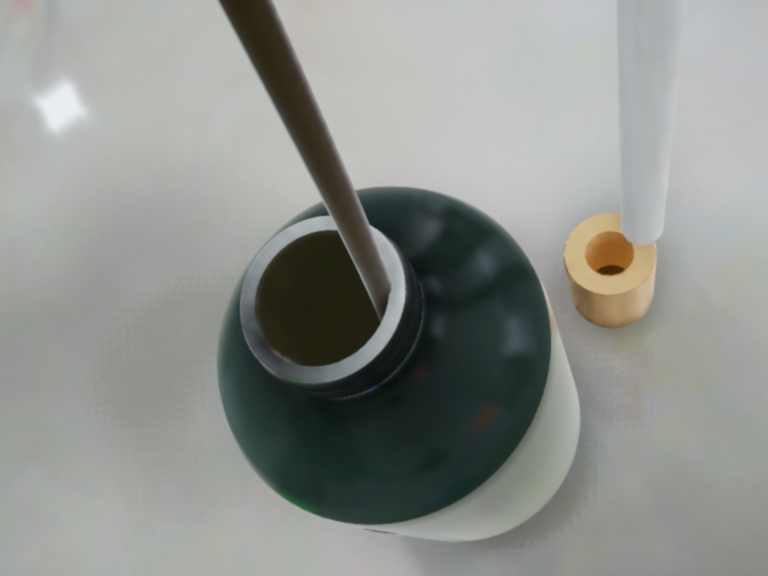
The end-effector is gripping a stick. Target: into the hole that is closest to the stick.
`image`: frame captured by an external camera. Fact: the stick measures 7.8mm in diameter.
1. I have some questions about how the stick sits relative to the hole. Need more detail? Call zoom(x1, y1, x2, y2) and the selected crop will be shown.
zoom(540, 150, 730, 340)
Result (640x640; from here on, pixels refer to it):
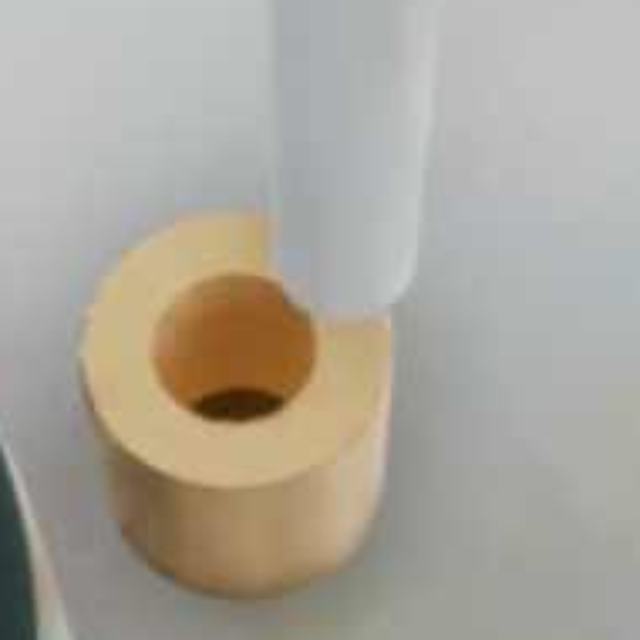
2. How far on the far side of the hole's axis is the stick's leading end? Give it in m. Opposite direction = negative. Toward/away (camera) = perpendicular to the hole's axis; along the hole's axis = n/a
-0.0047
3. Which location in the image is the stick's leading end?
(344, 263)
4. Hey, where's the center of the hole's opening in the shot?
(233, 347)
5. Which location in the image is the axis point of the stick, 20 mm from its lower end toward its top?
(350, 106)
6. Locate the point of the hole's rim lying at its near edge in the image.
(234, 423)
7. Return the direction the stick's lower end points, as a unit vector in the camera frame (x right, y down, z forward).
[0.29, 0.34, 0.90]
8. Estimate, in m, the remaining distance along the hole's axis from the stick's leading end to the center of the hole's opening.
0.0247 m
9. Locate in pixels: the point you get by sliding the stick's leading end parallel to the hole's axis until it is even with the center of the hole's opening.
(339, 409)
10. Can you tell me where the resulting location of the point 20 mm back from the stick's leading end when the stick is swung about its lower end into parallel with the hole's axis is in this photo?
(349, 109)
